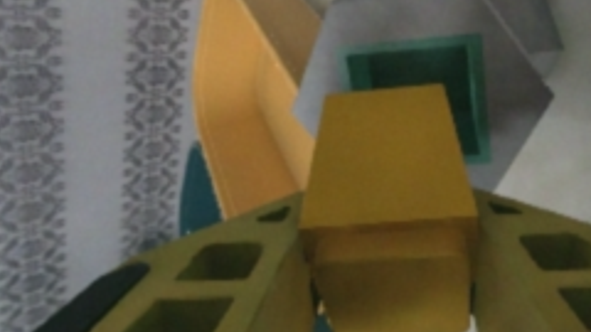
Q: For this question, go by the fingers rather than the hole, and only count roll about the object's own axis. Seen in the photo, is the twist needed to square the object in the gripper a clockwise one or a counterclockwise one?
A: It's a clockwise twist.

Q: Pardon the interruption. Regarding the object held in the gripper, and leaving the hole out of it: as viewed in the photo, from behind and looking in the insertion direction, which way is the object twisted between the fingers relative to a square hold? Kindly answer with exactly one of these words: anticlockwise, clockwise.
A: anticlockwise

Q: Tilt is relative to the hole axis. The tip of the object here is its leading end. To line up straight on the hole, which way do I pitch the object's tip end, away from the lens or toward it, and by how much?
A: Away from the lens, 8°

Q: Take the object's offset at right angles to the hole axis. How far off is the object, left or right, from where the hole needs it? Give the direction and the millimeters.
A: 5.7 mm left

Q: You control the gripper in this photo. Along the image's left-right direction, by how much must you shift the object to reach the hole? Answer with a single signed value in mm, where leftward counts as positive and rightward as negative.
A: -5.7 mm

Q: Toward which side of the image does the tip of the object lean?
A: Left

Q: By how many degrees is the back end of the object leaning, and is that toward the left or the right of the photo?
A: 10°, toward the right.

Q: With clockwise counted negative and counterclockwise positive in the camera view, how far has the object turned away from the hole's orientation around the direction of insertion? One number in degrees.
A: -3°

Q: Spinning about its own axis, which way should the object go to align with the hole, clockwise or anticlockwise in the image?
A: It should go anticlockwise.

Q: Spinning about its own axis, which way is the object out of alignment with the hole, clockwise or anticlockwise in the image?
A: It's out clockwise.

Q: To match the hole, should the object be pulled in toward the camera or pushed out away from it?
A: Pulled in
